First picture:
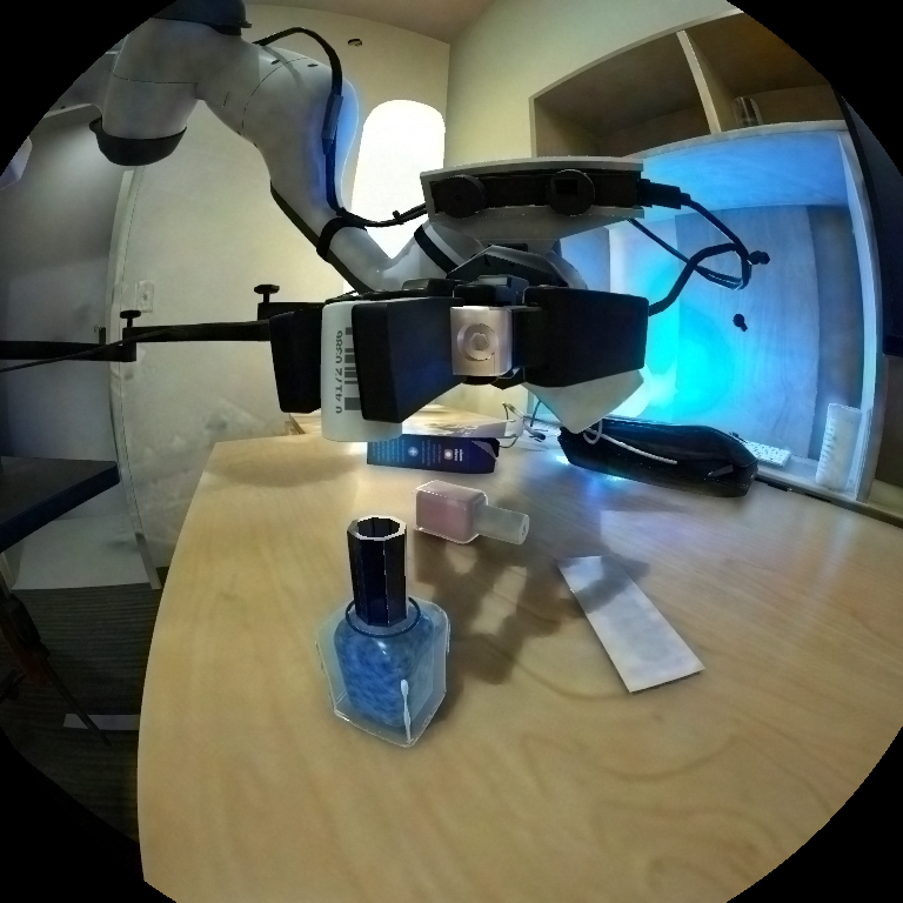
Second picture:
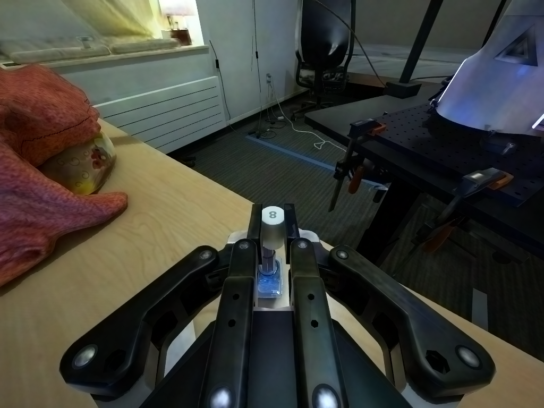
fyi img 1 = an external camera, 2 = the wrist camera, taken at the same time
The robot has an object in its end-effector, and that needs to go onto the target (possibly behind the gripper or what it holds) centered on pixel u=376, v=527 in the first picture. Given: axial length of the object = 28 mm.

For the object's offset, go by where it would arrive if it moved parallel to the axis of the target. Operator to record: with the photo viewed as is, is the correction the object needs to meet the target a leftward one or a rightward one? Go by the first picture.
Rightward
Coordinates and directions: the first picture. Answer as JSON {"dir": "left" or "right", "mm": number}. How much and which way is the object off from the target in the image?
{"dir": "left", "mm": 2.6}
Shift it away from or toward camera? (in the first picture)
Toward
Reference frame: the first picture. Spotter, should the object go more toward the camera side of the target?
Yes
